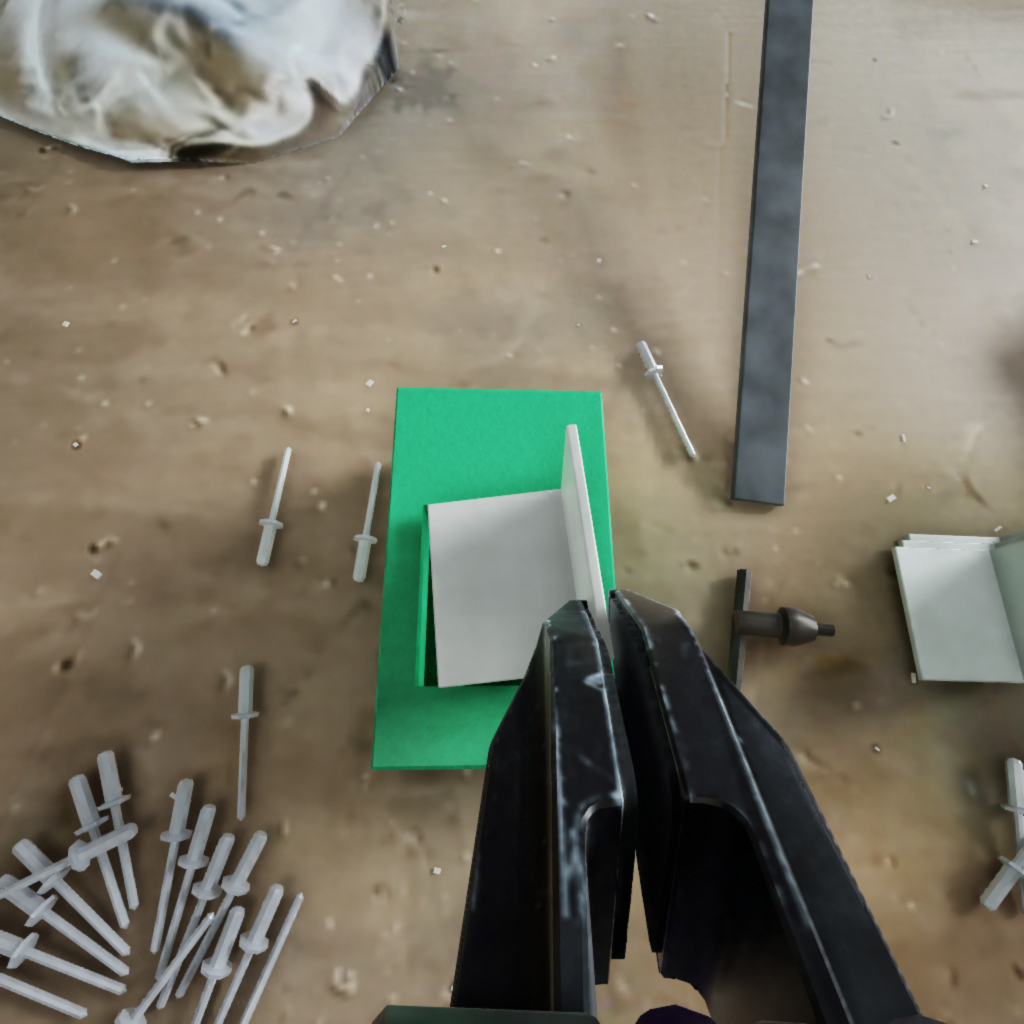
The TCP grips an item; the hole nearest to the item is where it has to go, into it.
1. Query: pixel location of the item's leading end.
[507, 584]

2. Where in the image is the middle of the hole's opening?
[493, 590]

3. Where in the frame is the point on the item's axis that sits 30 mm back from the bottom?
[497, 550]

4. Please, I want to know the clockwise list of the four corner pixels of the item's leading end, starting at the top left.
[428, 506], [568, 490], [595, 670], [439, 688]

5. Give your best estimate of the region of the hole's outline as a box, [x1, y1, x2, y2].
[414, 504, 570, 686]

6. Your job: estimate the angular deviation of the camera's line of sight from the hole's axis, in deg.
11°

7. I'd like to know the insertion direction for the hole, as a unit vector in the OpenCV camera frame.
[-0.05, 0.33, 0.94]

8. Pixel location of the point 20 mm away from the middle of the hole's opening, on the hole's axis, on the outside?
[495, 571]

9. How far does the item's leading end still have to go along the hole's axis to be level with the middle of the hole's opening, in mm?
Hard to tell from nearly end-on: roughly 2 to 16 mm. A side view would help.

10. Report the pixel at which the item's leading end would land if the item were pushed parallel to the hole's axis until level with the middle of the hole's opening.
[506, 587]

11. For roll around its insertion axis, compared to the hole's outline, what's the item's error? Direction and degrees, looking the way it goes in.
Counterclockwise 6°

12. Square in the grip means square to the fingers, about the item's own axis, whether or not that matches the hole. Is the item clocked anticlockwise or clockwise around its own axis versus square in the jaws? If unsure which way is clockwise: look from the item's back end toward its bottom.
anticlockwise

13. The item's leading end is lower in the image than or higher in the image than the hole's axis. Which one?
higher

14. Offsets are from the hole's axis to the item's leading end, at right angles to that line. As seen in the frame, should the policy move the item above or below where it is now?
Below

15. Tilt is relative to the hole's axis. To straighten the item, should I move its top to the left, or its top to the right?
Top to the right

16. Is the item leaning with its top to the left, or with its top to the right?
Top to the left
